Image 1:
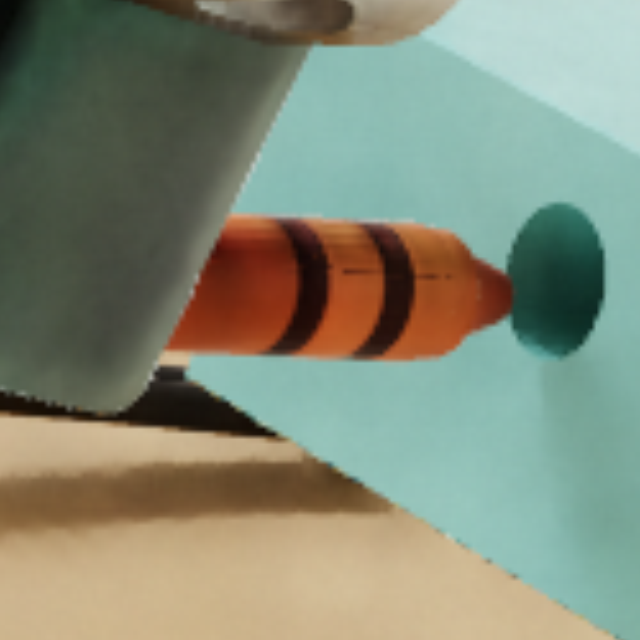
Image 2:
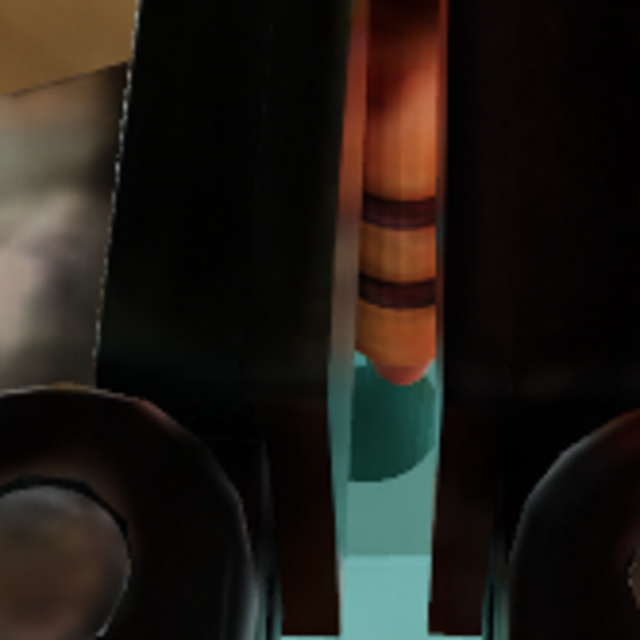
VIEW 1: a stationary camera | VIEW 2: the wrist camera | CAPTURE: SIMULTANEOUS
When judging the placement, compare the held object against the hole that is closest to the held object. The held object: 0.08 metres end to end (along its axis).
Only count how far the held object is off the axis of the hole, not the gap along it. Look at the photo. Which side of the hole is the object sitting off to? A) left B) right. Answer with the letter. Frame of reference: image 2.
B
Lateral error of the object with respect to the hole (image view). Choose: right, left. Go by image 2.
Right
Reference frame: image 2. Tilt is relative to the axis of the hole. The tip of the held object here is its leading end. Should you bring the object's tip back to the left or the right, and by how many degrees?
The left, 3°
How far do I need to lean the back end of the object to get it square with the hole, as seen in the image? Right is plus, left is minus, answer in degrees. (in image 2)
3°
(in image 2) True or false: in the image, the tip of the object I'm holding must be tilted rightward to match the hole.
False
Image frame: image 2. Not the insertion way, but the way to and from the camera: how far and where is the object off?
2.1 mm too far from the camera
